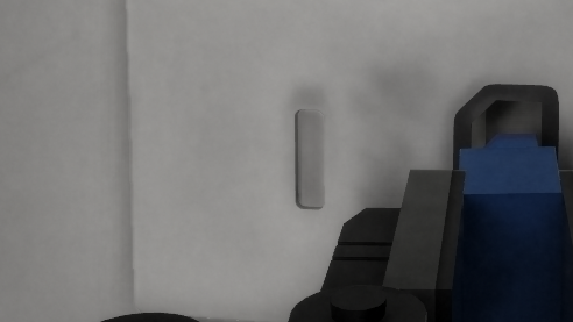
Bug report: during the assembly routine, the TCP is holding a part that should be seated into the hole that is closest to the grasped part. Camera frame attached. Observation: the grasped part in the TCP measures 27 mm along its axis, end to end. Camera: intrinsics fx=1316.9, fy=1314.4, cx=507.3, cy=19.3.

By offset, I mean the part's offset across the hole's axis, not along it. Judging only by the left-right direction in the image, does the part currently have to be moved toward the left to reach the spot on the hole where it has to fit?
Yes

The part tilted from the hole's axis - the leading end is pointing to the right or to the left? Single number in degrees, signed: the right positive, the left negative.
-10

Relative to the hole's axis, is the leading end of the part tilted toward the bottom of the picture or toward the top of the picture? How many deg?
up, 5°

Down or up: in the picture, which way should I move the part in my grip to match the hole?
up

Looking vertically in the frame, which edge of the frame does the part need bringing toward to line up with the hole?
The top edge
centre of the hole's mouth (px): (505, 167)
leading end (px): (507, 196)
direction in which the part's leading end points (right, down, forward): [-0.01, -0.22, 0.98]
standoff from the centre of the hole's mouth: 1.5 mm
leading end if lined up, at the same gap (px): (503, 170)
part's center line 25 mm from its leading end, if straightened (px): (472, 253)
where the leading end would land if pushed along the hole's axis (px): (509, 193)
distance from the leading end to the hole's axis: 3.7 mm
